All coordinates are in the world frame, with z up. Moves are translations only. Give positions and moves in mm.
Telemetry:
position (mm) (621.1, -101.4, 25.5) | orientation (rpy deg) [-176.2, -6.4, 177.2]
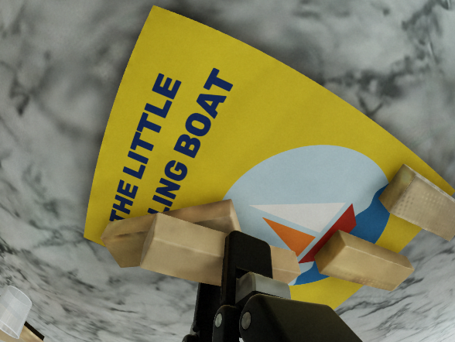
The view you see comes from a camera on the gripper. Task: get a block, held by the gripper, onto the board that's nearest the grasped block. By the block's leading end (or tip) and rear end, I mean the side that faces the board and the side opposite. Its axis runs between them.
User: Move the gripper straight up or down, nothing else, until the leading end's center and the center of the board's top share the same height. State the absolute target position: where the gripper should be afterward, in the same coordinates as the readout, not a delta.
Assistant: (621.1, -101.4, 9.9)
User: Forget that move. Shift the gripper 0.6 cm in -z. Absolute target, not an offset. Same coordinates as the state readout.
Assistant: (621.1, -101.4, 19.5)
